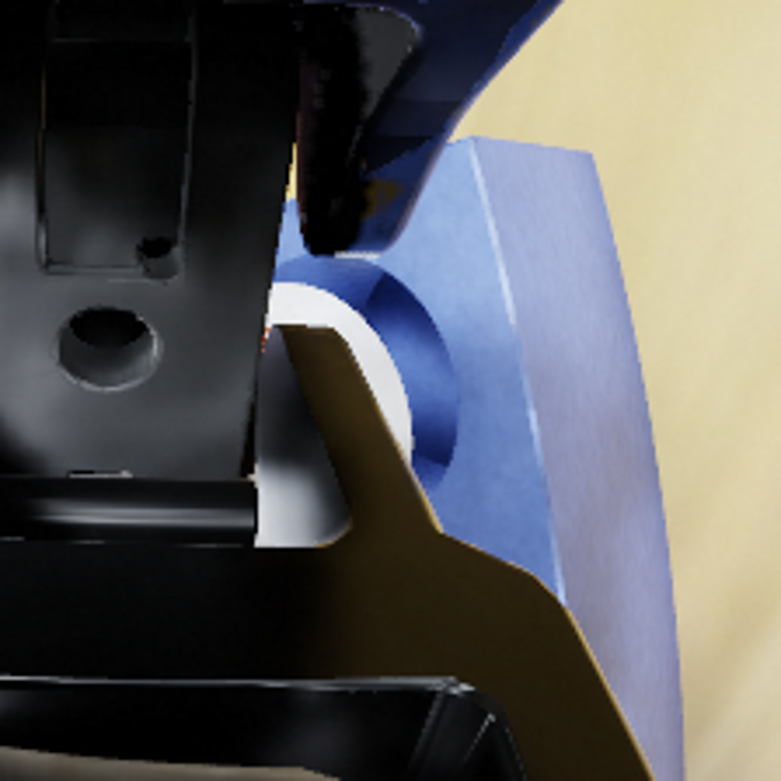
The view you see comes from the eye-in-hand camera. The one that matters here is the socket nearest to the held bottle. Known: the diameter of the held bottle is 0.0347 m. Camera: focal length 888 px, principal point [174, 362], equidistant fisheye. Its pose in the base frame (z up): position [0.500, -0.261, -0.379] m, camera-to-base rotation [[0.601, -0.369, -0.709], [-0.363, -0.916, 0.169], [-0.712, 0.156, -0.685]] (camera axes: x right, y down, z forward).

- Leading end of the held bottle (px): [301, 421]

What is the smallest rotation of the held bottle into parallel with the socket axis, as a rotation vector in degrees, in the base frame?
[1, 4, 0]

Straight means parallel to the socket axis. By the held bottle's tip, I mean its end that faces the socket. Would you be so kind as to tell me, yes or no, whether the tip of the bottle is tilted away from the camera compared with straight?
No

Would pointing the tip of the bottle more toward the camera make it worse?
Yes
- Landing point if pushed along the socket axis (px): [345, 406]

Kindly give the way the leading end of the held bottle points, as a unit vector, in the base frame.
[0.07, -0.02, -1.00]
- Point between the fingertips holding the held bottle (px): [108, 437]

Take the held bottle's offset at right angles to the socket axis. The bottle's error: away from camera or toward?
Toward the camera.

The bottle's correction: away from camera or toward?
Away from the camera.
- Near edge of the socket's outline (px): [449, 356]
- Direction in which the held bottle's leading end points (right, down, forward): [0.76, -0.16, 0.63]
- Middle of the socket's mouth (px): [331, 396]
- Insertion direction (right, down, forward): [0.71, -0.16, 0.68]
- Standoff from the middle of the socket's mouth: 0.0098 m
